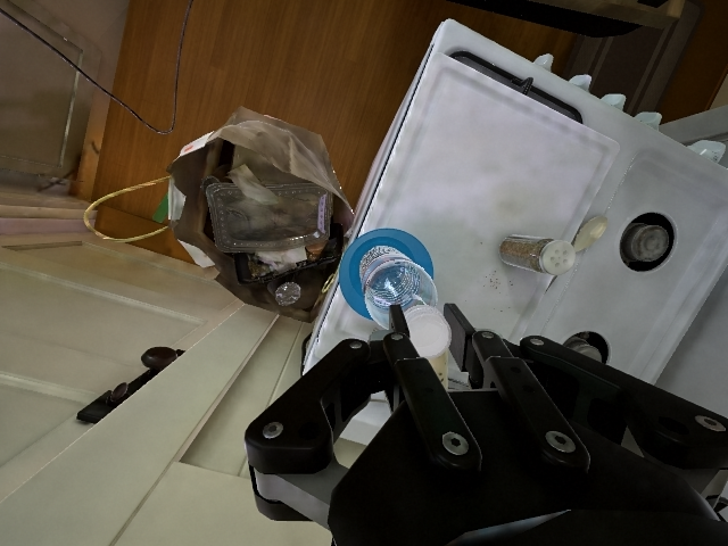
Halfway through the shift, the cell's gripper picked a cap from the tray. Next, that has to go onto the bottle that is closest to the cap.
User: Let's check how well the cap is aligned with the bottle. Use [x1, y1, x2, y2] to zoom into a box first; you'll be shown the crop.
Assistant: [360, 270, 480, 390]
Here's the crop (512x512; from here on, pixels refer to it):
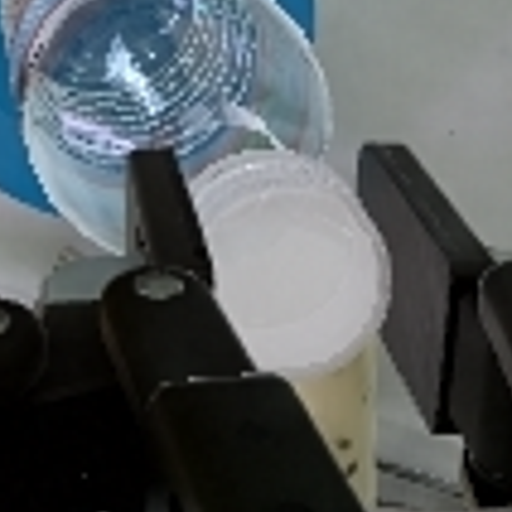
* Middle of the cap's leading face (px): [266, 247]
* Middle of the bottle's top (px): [229, 195]
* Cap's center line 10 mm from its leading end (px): [280, 273]
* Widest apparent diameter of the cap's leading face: 205 px
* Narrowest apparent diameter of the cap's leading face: 193 px
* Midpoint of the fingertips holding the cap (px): [262, 207]
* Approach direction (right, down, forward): [-0.07, -0.19, 0.98]
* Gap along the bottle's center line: 33.1 mm
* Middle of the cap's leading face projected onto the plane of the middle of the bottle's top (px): [212, 172]
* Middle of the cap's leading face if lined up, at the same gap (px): [285, 274]
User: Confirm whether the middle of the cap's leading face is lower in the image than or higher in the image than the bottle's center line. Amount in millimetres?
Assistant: Higher, 4.1 mm
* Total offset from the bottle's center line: 5.1 mm
